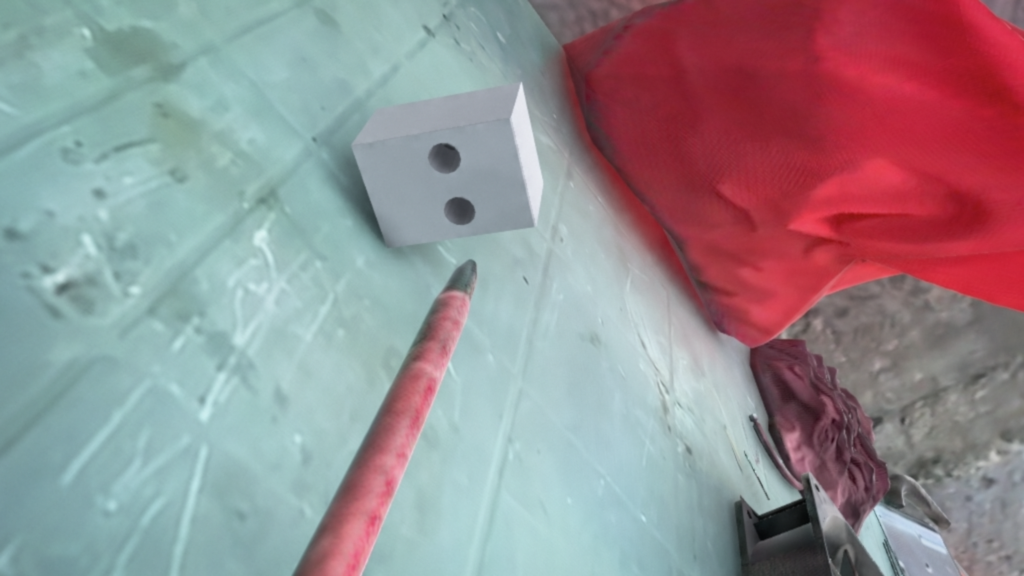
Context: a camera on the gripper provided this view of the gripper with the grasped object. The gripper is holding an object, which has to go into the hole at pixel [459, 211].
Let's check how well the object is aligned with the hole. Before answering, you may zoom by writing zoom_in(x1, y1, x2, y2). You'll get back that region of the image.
zoom_in(400, 140, 640, 380)
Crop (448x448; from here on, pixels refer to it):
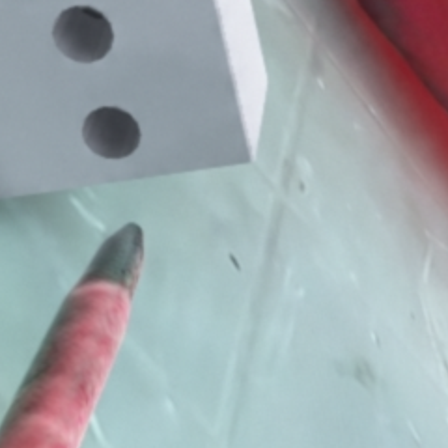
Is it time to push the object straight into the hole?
Not yet. Tilt the object's back end 4° right and 5° away from the camera, pivoting on its leading end. Move the object 7.2 mm left and 4.7 mm away from the camera. Then guide it straight in.
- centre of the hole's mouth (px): [111, 133]
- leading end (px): [132, 232]
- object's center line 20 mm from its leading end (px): [99, 302]
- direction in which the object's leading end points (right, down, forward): [0.15, -0.45, 0.88]
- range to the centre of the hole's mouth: 22.0 cm
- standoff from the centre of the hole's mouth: 32.2 mm
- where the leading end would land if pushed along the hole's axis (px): [163, 121]
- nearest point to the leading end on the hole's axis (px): [72, 244]
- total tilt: 7°
